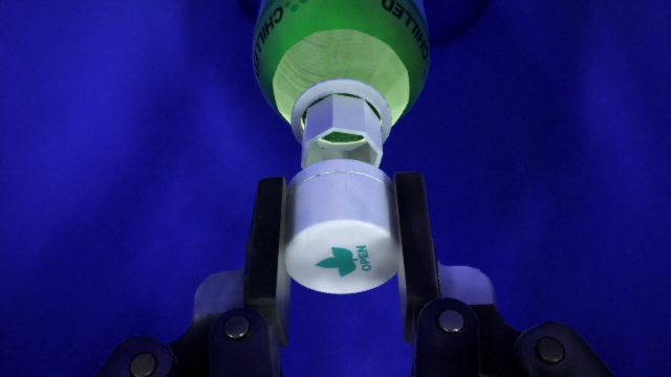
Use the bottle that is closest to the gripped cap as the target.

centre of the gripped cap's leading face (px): (341, 198)
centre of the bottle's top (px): (341, 160)
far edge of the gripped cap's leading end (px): (341, 233)
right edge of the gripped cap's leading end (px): (397, 196)
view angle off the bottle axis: 39°
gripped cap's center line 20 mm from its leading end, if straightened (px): (341, 255)
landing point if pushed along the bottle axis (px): (340, 148)
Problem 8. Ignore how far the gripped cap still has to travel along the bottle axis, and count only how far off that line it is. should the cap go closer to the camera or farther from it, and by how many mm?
farther from the camera, 4.4 mm
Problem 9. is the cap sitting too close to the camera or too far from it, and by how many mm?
too close to the camera, 4.4 mm
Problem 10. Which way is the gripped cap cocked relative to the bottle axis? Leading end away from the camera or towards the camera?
towards
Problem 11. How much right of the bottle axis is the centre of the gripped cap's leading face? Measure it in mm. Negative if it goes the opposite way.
-0.3
